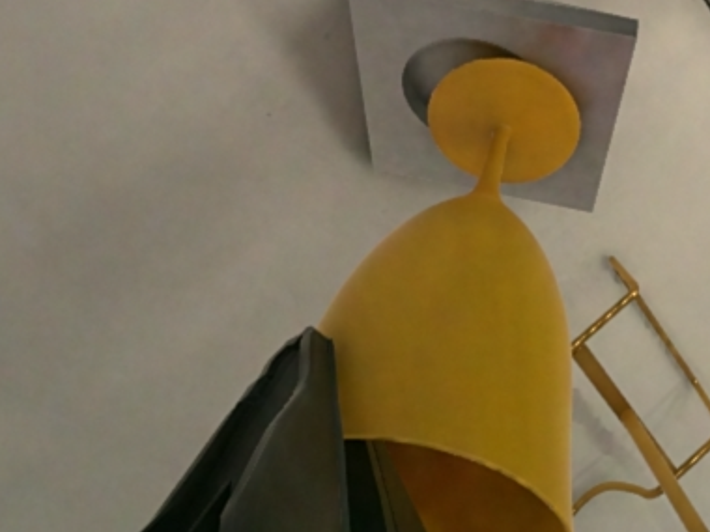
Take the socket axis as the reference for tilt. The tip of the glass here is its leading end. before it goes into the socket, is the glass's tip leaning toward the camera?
no

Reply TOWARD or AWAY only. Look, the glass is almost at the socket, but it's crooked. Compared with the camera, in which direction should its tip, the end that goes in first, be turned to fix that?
TOWARD

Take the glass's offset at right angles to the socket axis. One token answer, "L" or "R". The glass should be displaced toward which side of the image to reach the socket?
L

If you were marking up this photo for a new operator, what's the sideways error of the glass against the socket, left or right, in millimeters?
Right, 17.1 mm

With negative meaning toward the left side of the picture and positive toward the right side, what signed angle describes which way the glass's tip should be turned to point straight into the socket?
+1.6°
